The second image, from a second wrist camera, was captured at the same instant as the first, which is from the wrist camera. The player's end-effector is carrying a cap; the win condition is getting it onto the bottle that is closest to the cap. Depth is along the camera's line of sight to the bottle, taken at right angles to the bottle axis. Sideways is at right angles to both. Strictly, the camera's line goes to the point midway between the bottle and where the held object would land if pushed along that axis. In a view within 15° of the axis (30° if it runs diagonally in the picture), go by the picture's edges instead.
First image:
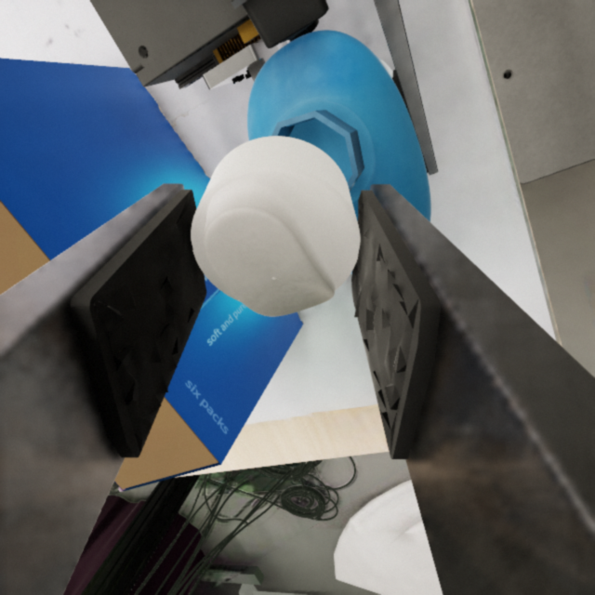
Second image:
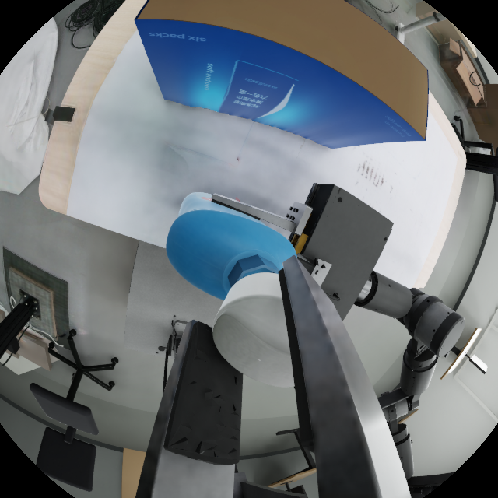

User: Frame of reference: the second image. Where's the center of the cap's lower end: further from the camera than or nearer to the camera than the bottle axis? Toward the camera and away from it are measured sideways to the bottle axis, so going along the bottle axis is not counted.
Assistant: nearer
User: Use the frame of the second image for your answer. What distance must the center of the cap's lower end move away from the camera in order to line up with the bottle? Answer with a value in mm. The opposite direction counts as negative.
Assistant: 6
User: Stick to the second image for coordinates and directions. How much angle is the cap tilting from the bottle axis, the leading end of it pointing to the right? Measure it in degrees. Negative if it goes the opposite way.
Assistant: 19
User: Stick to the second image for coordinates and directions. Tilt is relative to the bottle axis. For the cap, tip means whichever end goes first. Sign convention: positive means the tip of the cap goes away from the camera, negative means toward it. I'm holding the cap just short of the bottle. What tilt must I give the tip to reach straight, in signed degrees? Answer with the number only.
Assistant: -10
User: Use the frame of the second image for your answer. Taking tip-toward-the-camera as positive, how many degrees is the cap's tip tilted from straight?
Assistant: -10 degrees
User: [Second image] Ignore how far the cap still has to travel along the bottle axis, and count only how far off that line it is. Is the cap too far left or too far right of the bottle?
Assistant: left
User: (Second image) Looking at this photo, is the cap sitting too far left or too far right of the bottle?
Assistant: It's sitting too far left.
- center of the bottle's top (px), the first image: x=308, y=166
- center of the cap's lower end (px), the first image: x=279, y=208
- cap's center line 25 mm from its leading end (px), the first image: x=273, y=280
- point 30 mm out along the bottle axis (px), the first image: x=269, y=188
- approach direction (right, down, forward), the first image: [0.28, -0.43, 0.86]
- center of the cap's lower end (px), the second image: x=266, y=310
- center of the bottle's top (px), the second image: x=259, y=290
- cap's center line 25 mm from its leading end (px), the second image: x=259, y=361
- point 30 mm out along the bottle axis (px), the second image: x=281, y=331
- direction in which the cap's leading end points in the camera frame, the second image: [0.15, -0.32, 0.93]
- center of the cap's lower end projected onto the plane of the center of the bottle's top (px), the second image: x=252, y=282
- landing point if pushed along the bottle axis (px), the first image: x=305, y=189
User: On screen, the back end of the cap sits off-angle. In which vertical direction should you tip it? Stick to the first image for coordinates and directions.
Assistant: Up
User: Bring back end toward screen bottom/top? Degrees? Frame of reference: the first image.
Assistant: Toward screen top, 15°
